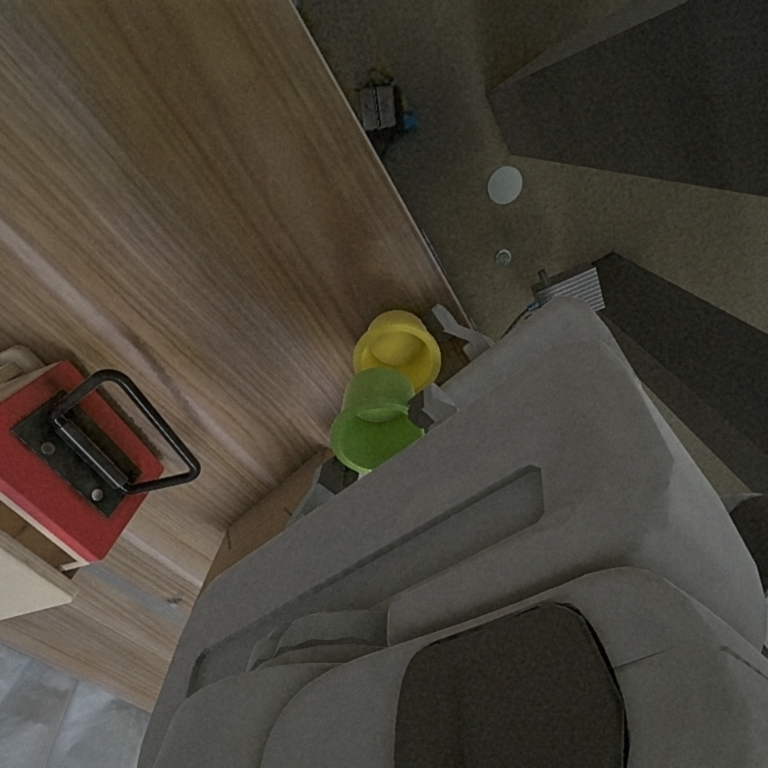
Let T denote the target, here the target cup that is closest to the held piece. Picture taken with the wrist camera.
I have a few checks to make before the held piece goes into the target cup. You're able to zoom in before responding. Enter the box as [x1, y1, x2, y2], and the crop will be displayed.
[280, 310, 460, 490]
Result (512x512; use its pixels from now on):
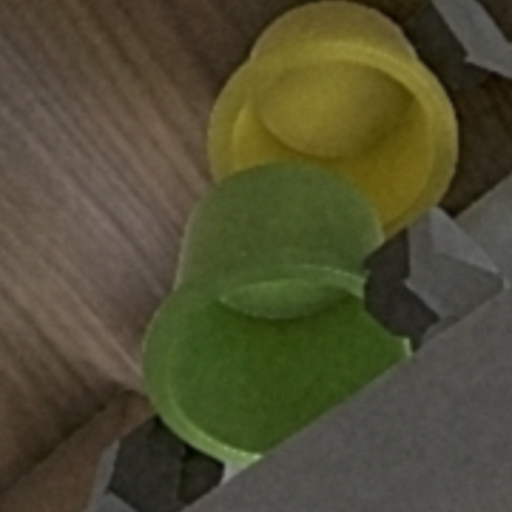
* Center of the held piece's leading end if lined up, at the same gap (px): x=332, y=224
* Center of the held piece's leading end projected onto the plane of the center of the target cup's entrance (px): x=287, y=170
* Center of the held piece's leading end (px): x=283, y=243
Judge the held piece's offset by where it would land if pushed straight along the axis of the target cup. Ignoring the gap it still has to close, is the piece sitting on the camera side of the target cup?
No
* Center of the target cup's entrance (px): x=332, y=153
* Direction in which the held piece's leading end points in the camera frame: [-0.03, -0.58, 0.81]
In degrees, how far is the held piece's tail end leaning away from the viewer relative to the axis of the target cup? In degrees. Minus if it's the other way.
4
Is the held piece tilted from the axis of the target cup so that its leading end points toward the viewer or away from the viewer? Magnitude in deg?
4° toward
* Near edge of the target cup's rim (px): x=336, y=59
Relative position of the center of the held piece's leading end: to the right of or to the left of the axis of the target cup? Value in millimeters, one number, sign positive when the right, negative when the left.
-9.8
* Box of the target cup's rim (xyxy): [231, 60, 434, 237]
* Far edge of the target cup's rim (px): x=328, y=238
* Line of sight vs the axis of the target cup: 29°
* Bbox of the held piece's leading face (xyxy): [183, 160, 381, 318]
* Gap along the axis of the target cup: 29.1 mm
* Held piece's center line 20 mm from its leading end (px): x=285, y=309
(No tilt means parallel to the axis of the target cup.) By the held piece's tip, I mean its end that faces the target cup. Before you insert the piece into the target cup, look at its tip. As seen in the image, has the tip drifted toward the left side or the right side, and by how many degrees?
The left side, 3 degrees
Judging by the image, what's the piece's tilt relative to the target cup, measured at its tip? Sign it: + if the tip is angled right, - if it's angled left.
-3°
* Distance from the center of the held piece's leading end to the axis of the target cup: 10.9 mm
